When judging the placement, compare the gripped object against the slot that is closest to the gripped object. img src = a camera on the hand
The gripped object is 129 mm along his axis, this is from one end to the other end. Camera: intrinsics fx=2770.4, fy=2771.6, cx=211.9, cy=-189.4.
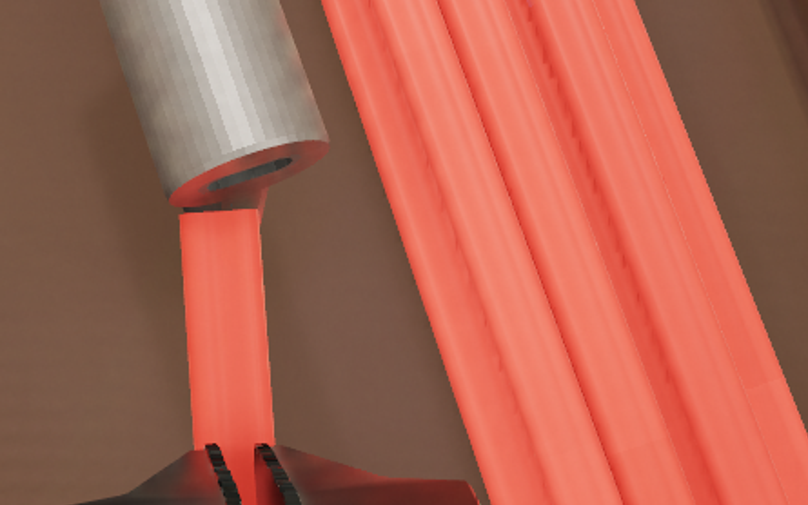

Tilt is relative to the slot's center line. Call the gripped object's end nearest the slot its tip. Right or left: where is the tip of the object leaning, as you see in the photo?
right

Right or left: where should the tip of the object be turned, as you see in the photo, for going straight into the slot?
left

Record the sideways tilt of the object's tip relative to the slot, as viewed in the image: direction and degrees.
Right, 15°

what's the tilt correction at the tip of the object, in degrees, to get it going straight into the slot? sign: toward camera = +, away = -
-7°

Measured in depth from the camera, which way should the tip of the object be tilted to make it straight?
Away from the camera

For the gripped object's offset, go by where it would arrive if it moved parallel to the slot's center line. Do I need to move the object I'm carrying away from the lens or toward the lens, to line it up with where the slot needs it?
I need to move it toward the lens.

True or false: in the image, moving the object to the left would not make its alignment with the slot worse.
False

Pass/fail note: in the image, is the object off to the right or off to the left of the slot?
Off to the left
